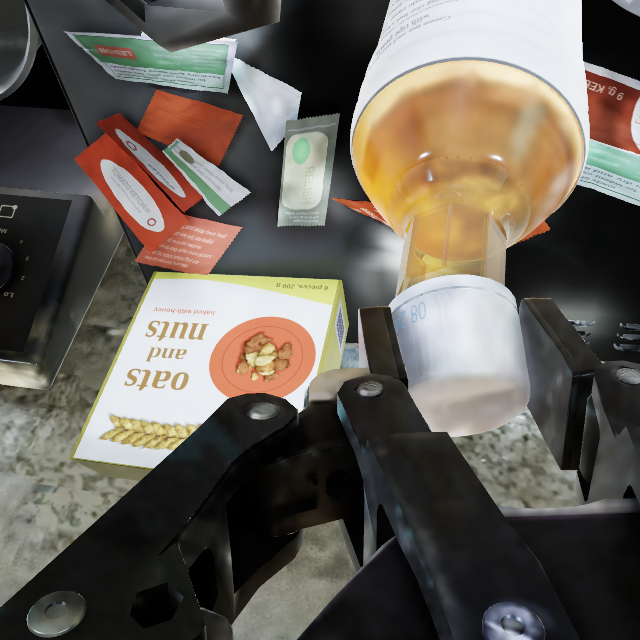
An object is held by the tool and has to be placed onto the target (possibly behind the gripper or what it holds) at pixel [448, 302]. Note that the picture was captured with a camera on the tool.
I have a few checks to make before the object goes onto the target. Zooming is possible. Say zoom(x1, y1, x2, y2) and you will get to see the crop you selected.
zoom(330, 230, 540, 440)
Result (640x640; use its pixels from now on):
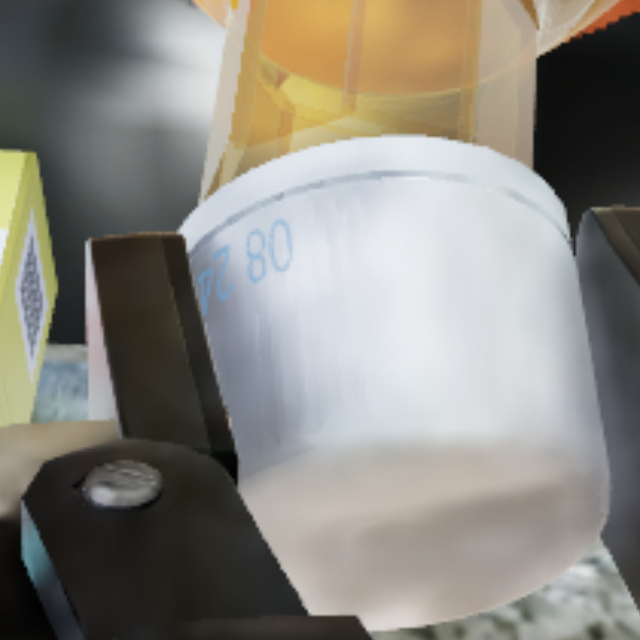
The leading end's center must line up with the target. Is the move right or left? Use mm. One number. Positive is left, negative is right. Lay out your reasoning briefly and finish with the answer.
Leading end at [364, 262], target at [359, 219]
Gap along the axis ≈ 4.3 mm
Pushed straight on, it lands at [368, 220]
Its miss has a component of 8.5 px right
Scale that way ≈ 13.02 px/mm
Offset = 8.5 / 13.02 = 0.7 mm
So: 0.7
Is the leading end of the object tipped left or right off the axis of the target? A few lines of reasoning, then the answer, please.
Leading end at [364, 262]
20 mm back along its center line: [395, 487]
If it were straight, that would be at [347, 476]
The difference has a component of 48.2 px right
At about 14.26 px/mm, that's 48.2 / 14.26 = 3.4 mm
Its tail end leans asin(3.4 / 20) = 10° that way, so its leading end points left
So: Left
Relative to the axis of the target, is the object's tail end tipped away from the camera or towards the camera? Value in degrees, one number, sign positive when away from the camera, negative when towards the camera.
4
